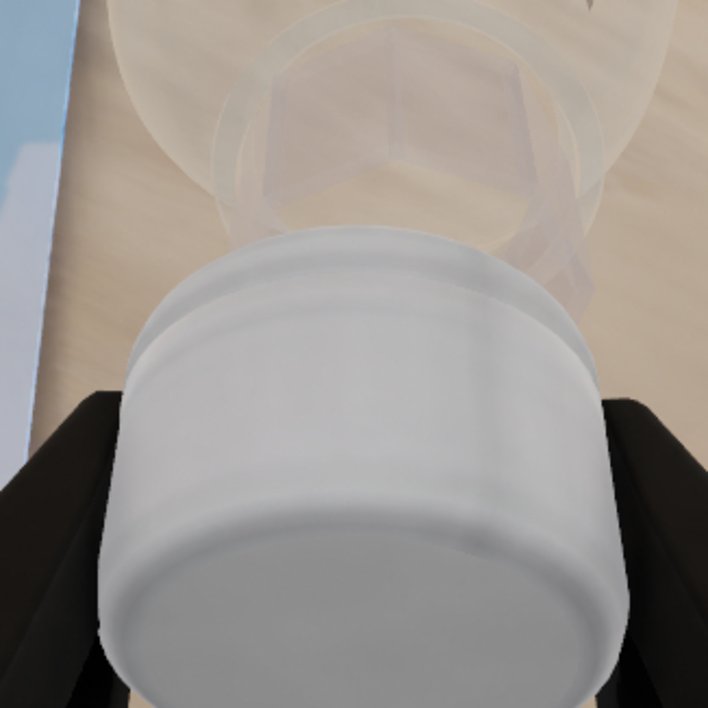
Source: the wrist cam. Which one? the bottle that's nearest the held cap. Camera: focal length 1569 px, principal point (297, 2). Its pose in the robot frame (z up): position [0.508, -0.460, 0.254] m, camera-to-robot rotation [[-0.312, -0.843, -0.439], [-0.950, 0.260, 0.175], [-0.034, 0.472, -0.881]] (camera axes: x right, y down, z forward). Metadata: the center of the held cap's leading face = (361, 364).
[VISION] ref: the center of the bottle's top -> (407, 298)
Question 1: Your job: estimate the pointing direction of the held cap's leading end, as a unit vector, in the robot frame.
[0.18, -0.07, -0.98]
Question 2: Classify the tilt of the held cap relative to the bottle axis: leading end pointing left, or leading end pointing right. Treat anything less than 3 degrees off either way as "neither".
neither
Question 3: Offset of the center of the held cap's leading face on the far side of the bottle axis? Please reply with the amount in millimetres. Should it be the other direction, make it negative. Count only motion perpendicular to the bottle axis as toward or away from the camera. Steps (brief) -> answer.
Leading end at (361, 364), bottle at (407, 298)
Gap along the axis ≈ 5.4 mm
Pushed straight on, it lands at (360, 315)
Its miss has a component of 15.7 px to the far side
Scale that way ≈ 10.79 px/mm
Offset = 15.7 / 10.79 = 1.5 mm
Final answer: 1.5
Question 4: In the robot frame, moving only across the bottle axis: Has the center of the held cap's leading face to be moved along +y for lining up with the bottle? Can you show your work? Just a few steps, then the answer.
Move right ≈ 3.4 mm, along [-0.27, -0.96, 0.00]
Move to the far side ≈ -1.5 mm, along [-0.96, 0.27, 0.00]
y: 3.4 × -0.96 + -1.5 × 0.27 = -3.7 mm
Final answer: no
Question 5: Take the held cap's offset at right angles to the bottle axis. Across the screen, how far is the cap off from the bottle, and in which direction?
3.4 mm to the left
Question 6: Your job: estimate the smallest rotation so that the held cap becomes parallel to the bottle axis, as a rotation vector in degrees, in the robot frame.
[4, 10, 0]
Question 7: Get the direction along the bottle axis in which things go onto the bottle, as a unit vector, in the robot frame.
[0.00, 0.00, -1.00]
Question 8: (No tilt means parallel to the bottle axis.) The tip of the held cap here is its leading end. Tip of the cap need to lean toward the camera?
No
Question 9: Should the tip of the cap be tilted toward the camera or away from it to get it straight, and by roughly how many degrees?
Away from the camera, 11°
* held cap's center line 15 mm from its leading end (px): (359, 557)
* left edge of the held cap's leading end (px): (140, 364)
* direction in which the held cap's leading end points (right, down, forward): [0.04, -0.63, 0.78]
